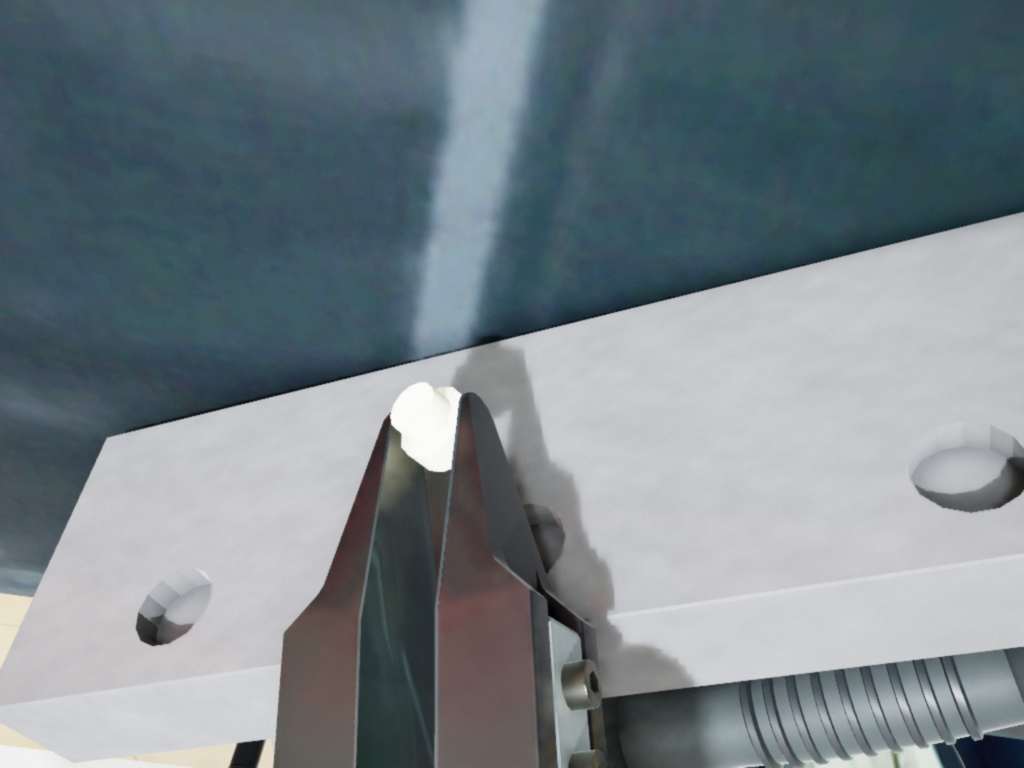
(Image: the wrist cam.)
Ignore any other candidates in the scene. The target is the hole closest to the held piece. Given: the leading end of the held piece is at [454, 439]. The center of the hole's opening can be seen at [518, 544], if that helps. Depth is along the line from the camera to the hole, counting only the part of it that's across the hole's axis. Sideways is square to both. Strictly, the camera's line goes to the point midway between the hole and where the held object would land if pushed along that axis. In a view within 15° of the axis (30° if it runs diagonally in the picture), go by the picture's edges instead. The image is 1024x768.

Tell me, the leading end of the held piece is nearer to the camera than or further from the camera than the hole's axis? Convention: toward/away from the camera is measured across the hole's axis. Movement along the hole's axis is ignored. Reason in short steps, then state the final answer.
Leading end at [454, 439], hole at [518, 544]
Gap along the axis ≈ 23.0 mm
Pushed straight in, it lands at [507, 523]
Its miss has a component of 23.6 px further from the camera
Scale that way ≈ 4.67 px/mm
Offset = 23.6 / 4.67 = 5.1 mm
Final answer: Further
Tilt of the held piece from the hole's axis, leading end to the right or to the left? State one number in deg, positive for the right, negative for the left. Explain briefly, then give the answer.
Leading end at [454, 439]
10 mm back along its center line: [411, 405]
If it were straight, that would be at [426, 396]
The difference has a component of 17.8 px to the left
At about 7.0 px/mm, that's 17.8 / 7.0 = 2.5 mm
Its tail end leans asin(2.5 / 10) = 14° that way, so its leading end points to the right
Final answer: 14
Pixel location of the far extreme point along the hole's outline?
[498, 513]
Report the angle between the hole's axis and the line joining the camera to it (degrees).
39°
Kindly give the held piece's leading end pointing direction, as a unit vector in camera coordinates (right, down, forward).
[0.57, 0.52, 0.64]
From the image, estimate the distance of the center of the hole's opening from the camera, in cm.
14.9 cm
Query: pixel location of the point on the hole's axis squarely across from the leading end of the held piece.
[464, 460]
